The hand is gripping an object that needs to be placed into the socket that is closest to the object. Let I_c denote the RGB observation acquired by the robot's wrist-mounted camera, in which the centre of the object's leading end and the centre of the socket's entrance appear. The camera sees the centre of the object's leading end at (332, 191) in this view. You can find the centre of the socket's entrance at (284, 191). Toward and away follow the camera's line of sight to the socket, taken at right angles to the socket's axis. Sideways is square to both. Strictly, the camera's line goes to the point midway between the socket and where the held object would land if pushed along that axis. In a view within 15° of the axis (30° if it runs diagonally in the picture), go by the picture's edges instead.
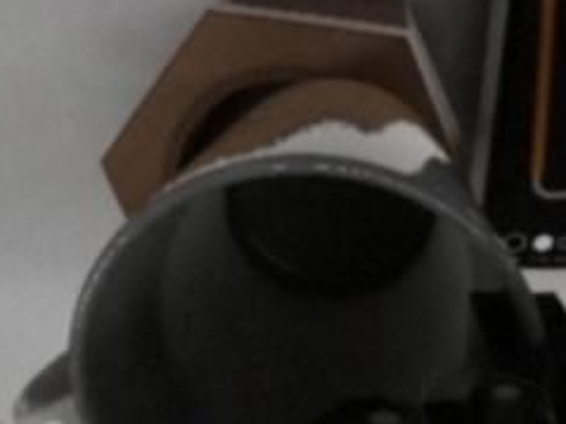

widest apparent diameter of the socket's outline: 223 px
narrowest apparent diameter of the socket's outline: 211 px
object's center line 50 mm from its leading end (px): (324, 245)
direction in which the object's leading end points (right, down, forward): [0.02, -0.26, 0.96]
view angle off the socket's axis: 18°
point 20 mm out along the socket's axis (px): (274, 209)
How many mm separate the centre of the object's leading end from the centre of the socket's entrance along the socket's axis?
Can't tell exactly at this size: about 4 to 34 mm. A closer look would settle it.
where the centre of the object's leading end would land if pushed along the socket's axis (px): (337, 179)
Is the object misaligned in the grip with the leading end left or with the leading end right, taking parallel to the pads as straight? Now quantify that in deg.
right, 2°
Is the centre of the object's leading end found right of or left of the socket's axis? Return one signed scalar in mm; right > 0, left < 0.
13.5
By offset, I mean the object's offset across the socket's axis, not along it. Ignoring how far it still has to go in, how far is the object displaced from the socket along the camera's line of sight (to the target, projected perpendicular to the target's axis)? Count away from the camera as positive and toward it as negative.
-11.7 mm
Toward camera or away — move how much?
11.7 mm away from the camera.
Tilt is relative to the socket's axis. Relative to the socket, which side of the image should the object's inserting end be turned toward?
Right
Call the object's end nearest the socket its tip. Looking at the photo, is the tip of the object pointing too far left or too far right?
It's pointing too far left.
